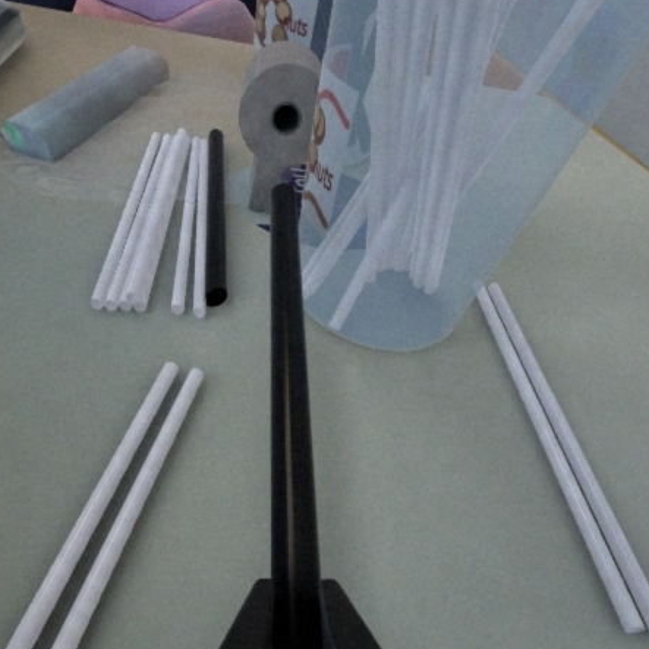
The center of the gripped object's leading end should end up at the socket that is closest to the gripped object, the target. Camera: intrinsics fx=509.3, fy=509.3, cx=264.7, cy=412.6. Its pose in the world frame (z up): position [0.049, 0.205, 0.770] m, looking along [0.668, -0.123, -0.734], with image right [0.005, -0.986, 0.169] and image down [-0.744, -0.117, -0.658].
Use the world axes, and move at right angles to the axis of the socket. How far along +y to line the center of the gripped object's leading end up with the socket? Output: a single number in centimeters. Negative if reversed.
-0.33

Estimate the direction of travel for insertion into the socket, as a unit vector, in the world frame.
[1.00, 0.00, 0.00]

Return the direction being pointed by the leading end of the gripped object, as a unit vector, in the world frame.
[1.00, 0.01, 0.04]

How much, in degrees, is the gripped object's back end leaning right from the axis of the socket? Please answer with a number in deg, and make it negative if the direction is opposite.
0

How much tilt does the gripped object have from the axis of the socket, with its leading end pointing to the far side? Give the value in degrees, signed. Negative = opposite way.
-2

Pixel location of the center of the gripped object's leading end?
(283, 195)

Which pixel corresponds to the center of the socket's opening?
(286, 118)

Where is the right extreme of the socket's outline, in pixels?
(298, 117)

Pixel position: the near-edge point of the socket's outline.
(285, 104)

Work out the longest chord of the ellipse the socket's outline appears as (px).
28

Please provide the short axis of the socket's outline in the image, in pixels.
25

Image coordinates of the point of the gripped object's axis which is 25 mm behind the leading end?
(284, 226)

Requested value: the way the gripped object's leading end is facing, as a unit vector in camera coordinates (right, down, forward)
[0.01, -0.77, 0.64]

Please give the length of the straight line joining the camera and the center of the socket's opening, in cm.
32.8 cm

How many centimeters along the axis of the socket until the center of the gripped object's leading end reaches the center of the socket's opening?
9.33 cm

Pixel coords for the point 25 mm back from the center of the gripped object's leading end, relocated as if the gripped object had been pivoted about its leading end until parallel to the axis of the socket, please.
(284, 224)

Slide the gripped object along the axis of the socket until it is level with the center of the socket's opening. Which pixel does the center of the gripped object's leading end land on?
(280, 119)
